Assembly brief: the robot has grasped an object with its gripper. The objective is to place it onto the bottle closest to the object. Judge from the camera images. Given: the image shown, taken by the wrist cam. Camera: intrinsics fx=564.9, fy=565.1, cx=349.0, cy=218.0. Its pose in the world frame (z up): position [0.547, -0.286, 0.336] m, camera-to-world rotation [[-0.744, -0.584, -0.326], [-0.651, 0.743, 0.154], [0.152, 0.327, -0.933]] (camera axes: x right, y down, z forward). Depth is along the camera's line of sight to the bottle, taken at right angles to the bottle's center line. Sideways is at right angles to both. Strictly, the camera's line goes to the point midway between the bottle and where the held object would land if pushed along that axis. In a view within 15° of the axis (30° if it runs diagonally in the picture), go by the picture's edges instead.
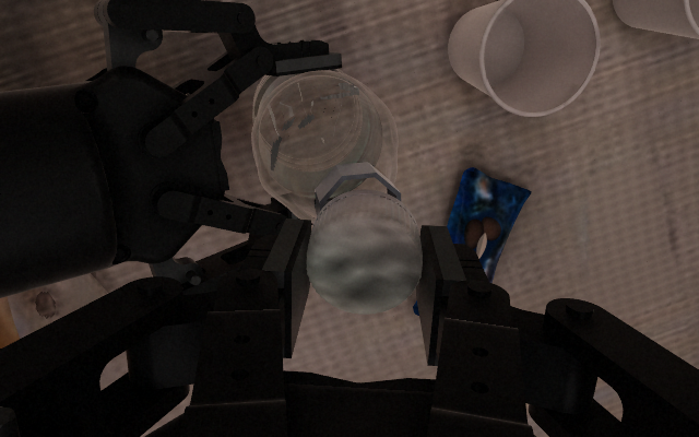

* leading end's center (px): (365, 238)
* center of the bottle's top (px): (361, 213)
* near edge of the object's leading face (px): (341, 193)
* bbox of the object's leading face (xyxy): [312, 189, 418, 284]
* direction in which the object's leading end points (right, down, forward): [0.05, -0.43, 0.90]
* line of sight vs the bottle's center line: 21.2 deg
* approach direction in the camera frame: [-0.15, -0.33, 0.93]
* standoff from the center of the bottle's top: 5 mm
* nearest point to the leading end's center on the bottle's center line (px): (364, 219)
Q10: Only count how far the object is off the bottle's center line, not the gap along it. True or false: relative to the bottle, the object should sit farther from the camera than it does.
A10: False
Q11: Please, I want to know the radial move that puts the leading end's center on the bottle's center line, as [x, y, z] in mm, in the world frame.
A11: [4.3, -4.3, 0.0]
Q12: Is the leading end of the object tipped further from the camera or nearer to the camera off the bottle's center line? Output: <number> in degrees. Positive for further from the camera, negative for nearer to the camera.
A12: -0.6
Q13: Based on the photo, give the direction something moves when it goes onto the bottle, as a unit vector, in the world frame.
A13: [0.00, 0.00, -1.00]
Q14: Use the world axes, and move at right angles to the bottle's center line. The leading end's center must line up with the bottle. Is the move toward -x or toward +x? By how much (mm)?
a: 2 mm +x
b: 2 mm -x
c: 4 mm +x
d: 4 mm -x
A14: c
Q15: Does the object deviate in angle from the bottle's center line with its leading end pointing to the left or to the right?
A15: right
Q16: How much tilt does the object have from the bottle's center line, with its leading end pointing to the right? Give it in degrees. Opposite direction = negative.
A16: 13.1
